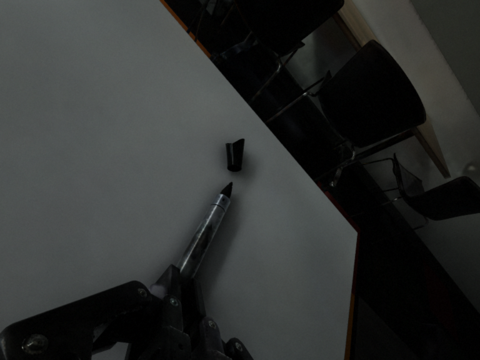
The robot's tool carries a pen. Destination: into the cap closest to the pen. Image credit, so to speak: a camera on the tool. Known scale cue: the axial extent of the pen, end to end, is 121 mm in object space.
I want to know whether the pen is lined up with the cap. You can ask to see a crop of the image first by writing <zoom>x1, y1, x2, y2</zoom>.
<zoom>180, 100, 280, 200</zoom>
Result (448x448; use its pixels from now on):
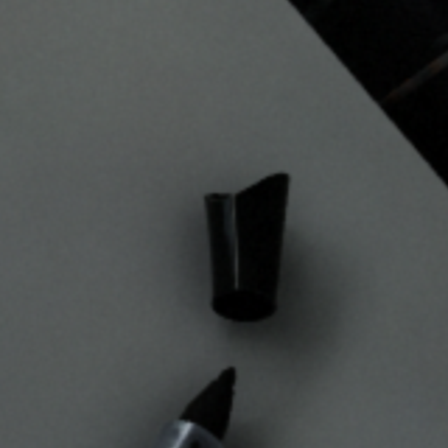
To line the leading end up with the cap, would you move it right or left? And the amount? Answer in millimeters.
Right, 2 mm
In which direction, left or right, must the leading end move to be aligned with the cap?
Right
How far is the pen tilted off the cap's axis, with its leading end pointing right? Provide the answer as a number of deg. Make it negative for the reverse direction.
19
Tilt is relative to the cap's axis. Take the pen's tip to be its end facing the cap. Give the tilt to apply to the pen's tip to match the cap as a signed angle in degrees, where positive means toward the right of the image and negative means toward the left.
-19°
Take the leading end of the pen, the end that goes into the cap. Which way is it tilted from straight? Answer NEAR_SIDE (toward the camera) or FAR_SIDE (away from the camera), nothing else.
FAR_SIDE
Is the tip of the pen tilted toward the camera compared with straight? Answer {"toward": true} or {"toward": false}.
{"toward": false}
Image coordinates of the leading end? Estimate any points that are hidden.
(232, 368)
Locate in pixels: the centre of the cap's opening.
(244, 305)
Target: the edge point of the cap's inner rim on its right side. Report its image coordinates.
(272, 307)
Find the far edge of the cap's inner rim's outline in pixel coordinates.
(243, 320)
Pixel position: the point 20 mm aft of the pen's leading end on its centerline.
(198, 432)
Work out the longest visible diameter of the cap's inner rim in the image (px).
57 px
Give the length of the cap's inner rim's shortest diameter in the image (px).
29 px
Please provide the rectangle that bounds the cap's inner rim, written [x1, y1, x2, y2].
[215, 291, 272, 320]
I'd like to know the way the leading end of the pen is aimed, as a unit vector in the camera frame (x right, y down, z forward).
[0.34, -0.69, 0.64]
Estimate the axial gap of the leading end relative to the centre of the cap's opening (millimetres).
17 mm
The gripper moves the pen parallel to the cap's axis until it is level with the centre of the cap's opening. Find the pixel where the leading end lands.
(236, 305)
